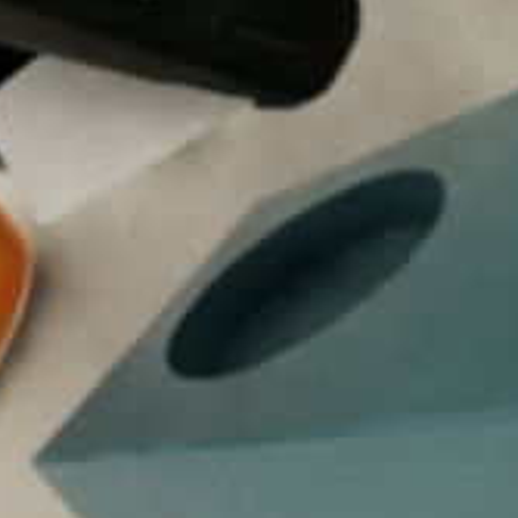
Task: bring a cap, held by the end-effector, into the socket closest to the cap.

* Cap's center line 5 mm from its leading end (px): (144, 102)
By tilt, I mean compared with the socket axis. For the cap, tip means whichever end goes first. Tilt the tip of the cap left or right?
Right
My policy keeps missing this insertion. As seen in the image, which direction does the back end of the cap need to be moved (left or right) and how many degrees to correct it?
Left, 5 degrees
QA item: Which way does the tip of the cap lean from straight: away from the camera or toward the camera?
The tip leans 4° toward the camera.
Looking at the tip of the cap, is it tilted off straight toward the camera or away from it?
Toward
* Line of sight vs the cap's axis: 88°
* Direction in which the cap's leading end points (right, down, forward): [0.51, 0.85, 0.14]
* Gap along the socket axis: 19 mm
